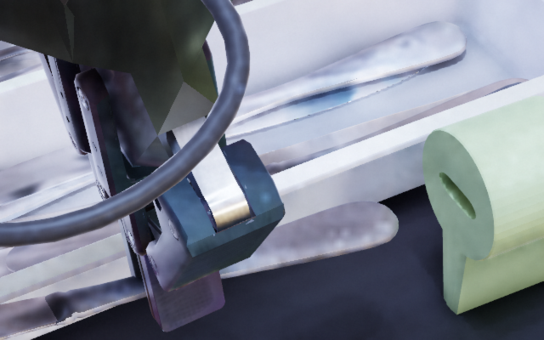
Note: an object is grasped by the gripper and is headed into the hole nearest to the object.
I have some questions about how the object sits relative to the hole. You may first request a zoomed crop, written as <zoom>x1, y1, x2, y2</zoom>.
<zoom>240, 40, 540, 340</zoom>
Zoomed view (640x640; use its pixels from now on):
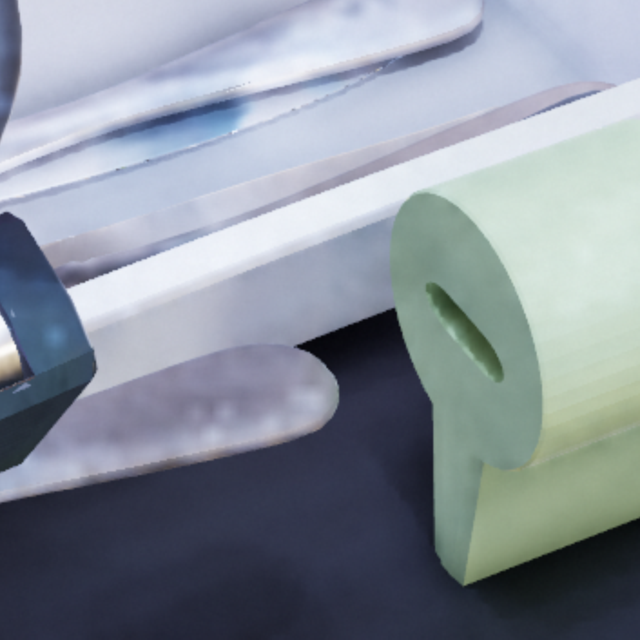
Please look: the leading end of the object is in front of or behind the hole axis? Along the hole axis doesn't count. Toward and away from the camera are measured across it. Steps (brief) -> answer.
Leading end at (329, 374), hole at (464, 331)
Gap along the axis ≈ 24.0 mm
Pushed straight in, it lands at (465, 325)
Its miss has a component of 3.3 px toward the viewer
Scale that way ≈ 2.72 px/mm
Offset = 3.3 / 2.72 = 1.2 mm
Answer: In front
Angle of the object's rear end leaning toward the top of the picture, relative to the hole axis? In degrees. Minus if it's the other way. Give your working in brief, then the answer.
Leading end at (329, 374)
30 mm back along its center line: (156, 422)
If it were straight, that would be at (154, 437)
The difference has a component of 13.4 px toward the top of the picture
At about 6.71 px/mm, that's 13.4 / 6.71 = 2.0 mm
Its rear end leans asin(2.0 / 30) = 4° that way, so its leading end points toward the bottom of the picture
Answer: 4
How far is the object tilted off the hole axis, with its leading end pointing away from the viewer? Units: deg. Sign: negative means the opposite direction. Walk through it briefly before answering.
Leading end at (329, 374)
30 mm back along its center line: (156, 422)
If it were straight, that would be at (154, 437)
The difference has a component of 5.9 px toward the viewer
At about 2.24 px/mm, that's 5.9 / 2.24 = 2.6 mm
Its rear end leans asin(2.6 / 30) = 5° that way, so its leading end points away from the viewer
Answer: 5
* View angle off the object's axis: 63°
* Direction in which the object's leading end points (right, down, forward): [0.89, -0.23, 0.40]
